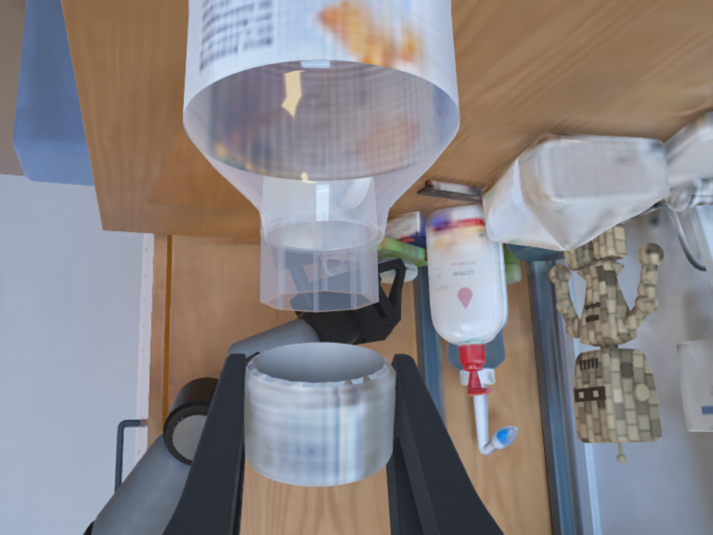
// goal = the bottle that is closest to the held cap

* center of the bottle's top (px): [320, 301]
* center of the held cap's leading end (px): [319, 360]
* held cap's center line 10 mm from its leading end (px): [319, 410]
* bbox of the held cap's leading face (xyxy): [247, 340, 390, 384]
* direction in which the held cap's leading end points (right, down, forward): [0.01, -0.99, -0.17]
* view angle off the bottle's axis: 79 degrees
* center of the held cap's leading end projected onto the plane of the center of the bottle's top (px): [318, 296]
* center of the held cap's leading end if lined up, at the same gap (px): [320, 363]

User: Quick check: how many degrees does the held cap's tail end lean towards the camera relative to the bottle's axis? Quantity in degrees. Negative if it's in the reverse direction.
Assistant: -24

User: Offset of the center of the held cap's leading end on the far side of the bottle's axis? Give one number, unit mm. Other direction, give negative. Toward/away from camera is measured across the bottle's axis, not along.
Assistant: -6.0

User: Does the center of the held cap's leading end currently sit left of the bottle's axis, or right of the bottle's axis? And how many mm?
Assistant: 0.3 mm left
